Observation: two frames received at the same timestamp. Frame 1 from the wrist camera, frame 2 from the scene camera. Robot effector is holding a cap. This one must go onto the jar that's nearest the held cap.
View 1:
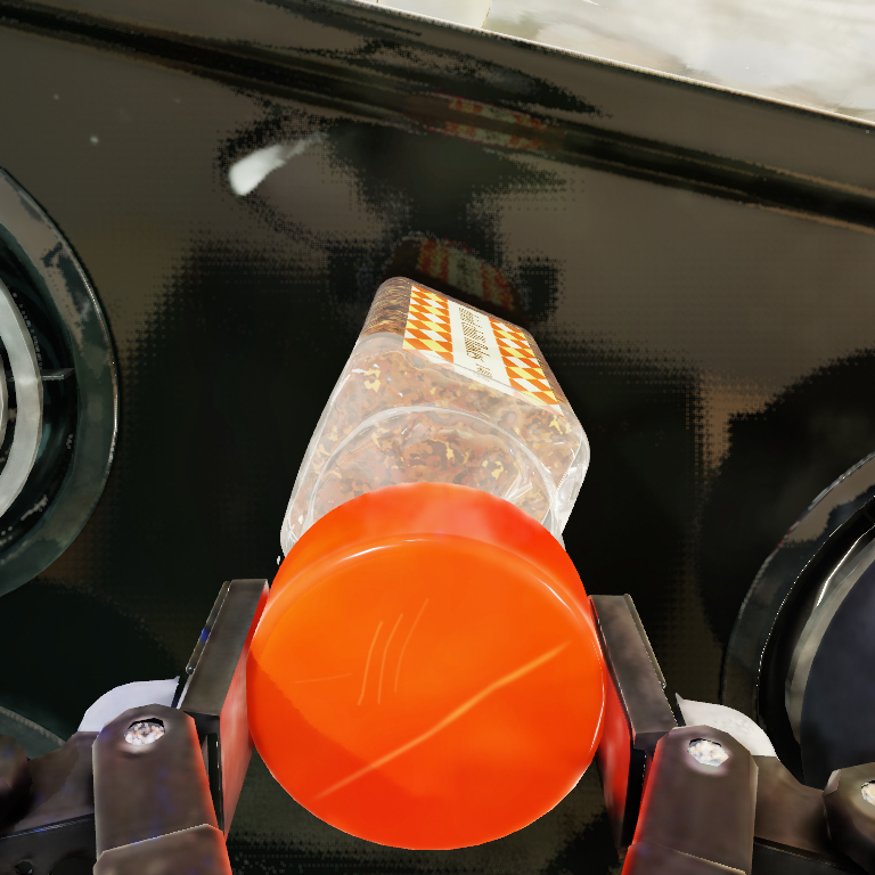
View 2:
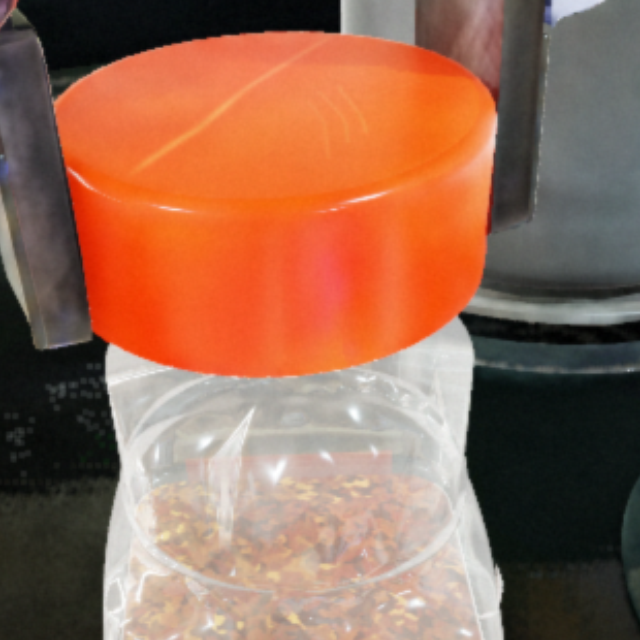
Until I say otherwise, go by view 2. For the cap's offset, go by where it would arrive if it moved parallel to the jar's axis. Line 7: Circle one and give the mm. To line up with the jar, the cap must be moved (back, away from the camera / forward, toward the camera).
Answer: Forward, toward the camera, 4.8 mm
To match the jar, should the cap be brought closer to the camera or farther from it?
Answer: Closer
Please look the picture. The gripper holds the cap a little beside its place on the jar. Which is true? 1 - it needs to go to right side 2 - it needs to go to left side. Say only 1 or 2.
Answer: 1
